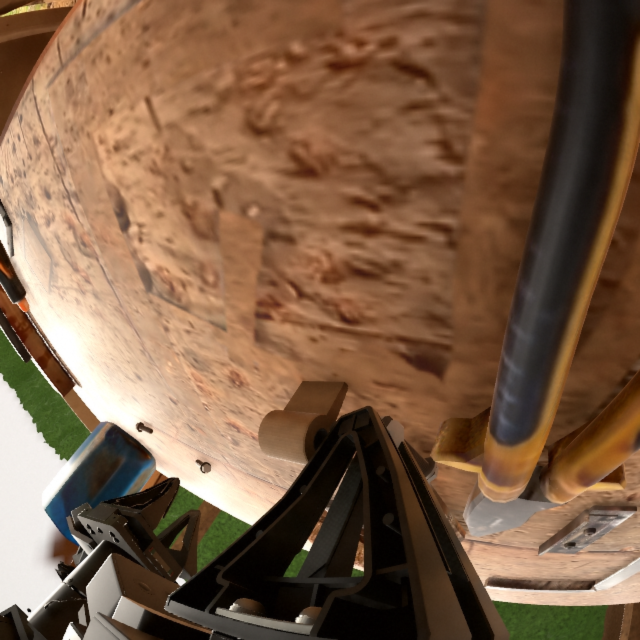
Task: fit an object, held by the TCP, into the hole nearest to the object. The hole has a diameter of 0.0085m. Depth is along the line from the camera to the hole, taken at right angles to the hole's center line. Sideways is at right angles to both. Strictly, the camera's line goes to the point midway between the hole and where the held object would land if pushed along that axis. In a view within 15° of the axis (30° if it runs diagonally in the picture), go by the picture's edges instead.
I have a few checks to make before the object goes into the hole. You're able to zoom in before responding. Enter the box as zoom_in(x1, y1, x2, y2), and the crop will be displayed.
zoom_in(280, 370, 420, 510)
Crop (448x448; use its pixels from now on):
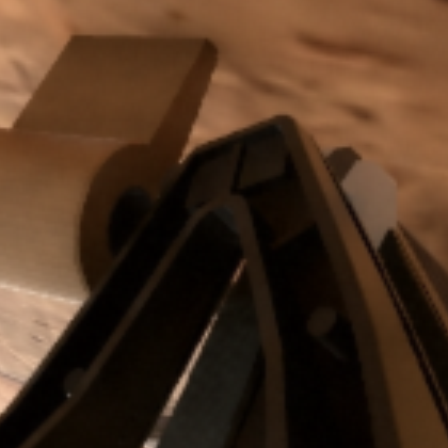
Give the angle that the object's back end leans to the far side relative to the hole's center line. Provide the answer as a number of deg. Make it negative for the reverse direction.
-5
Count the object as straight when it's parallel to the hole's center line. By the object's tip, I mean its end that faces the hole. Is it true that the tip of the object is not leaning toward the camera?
Yes
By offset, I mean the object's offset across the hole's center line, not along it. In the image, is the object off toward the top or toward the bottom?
Top
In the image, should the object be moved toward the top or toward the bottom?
Bottom
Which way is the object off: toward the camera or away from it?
Away from the camera, 6.8 mm.
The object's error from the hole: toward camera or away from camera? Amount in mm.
Away from camera, 6.8 mm.
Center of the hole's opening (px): (132, 227)
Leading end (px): (173, 191)
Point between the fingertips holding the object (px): (282, 199)
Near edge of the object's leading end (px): (154, 188)
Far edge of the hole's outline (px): (153, 229)
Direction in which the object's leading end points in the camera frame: [-0.76, 0.11, 0.64]
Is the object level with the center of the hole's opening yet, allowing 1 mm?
Yes
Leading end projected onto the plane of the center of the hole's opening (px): (171, 191)
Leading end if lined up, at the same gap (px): (134, 227)
